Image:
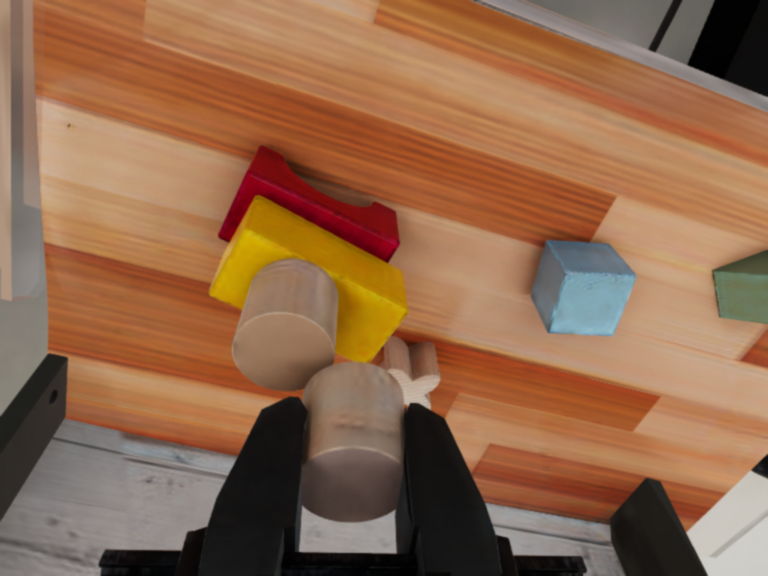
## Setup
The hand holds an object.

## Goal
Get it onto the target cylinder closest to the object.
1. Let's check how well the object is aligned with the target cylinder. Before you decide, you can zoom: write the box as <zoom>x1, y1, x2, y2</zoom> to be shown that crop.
<zoom>140, 170, 540, 570</zoom>
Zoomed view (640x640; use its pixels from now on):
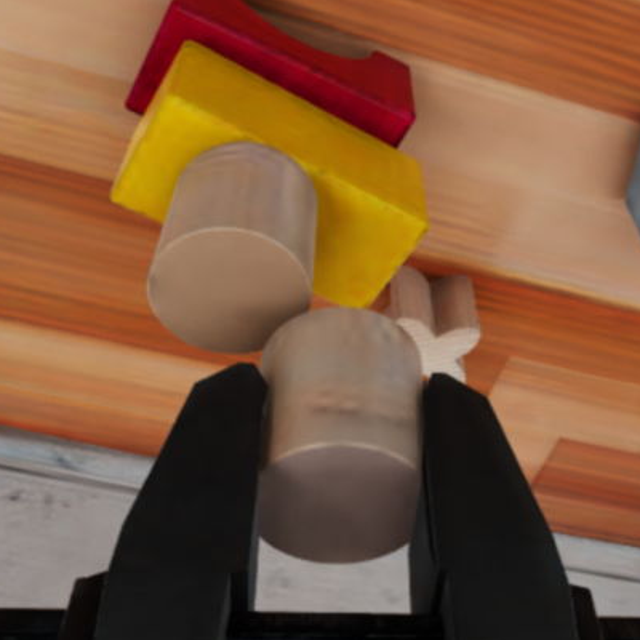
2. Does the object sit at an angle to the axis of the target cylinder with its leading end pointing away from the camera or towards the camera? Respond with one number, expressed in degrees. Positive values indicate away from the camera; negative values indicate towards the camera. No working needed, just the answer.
-0.8
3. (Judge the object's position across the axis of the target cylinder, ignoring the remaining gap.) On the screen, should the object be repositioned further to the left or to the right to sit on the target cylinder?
It should be repositioned further to the left.
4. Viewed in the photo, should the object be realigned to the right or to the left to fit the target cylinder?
Left
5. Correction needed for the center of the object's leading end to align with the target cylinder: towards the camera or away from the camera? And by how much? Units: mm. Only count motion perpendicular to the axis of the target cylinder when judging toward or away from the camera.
towards, 12 mm
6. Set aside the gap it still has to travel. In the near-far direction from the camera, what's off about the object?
It's too far from the camera.
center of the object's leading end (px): (341, 365)
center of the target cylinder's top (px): (229, 295)
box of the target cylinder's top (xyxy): [145, 228, 311, 356]
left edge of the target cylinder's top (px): (145, 288)
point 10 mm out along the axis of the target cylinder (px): (222, 334)
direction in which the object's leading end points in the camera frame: [-0.03, -0.55, 0.84]
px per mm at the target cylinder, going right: 5.8
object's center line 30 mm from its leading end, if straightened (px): (339, 504)
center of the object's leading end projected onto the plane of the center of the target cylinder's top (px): (341, 353)
